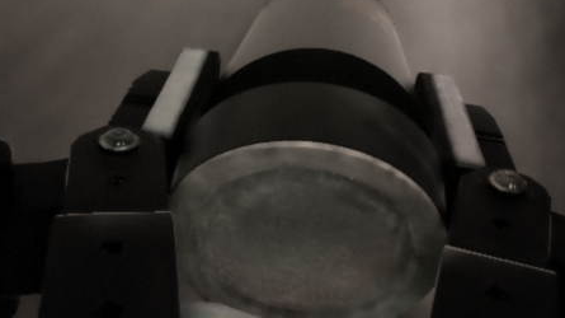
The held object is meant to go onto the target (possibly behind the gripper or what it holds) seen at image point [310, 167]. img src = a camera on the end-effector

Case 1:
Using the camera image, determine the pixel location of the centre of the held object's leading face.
[309, 184]
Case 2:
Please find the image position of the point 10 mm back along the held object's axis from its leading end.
[303, 234]
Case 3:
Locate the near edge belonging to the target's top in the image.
[325, 47]
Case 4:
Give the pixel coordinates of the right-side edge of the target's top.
[432, 183]
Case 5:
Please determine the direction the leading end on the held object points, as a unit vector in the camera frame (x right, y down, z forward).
[0.08, -0.63, 0.78]
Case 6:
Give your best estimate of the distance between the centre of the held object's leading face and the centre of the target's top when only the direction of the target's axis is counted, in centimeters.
0.88 cm
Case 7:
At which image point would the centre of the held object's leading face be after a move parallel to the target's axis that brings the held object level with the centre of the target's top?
[312, 164]
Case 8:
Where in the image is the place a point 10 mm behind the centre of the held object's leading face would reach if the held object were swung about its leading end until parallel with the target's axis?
[306, 212]
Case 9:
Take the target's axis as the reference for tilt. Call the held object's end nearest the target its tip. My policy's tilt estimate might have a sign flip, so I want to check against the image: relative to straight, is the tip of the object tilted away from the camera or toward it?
The tip is tilted toward the camera.
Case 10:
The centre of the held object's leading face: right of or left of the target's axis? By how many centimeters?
Right, 0.03 cm
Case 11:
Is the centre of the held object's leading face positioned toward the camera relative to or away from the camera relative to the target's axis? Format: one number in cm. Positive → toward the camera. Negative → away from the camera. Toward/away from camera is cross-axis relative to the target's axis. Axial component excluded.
0.05
